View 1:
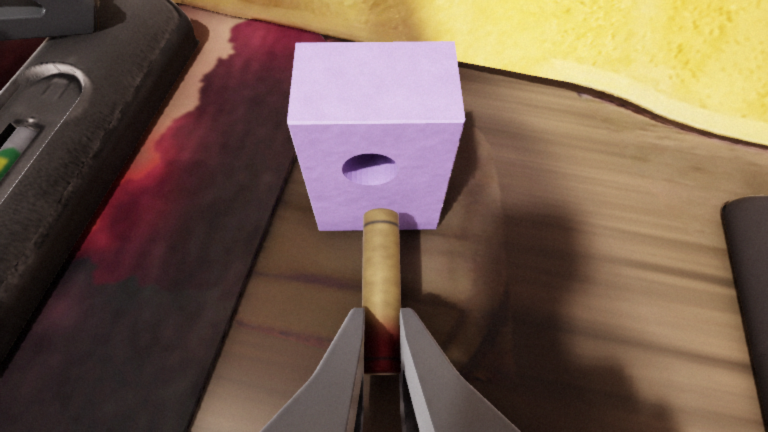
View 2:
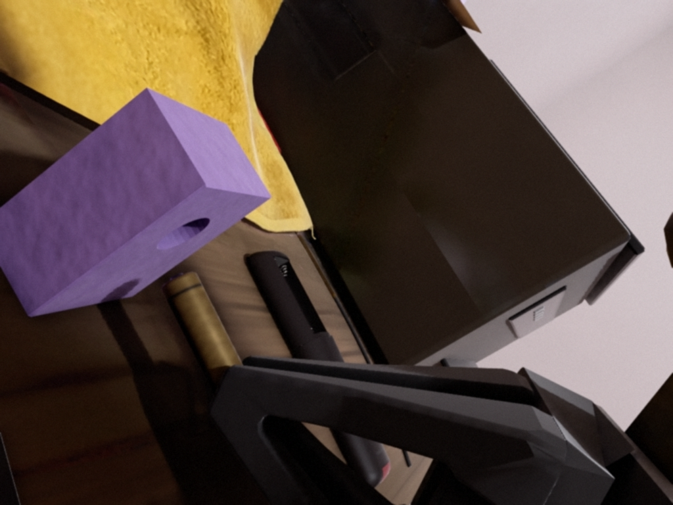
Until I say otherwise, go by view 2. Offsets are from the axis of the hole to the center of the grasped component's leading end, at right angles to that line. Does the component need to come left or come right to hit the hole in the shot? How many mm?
Right, 7.4 mm

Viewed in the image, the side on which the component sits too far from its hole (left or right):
Left

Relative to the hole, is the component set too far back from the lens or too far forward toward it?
Too far back from the lens, 7.0 mm.

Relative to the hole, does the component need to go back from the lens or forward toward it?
Forward toward the lens, 7.0 mm.

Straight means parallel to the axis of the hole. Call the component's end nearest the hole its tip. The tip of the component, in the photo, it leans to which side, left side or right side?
right

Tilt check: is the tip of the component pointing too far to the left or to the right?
right
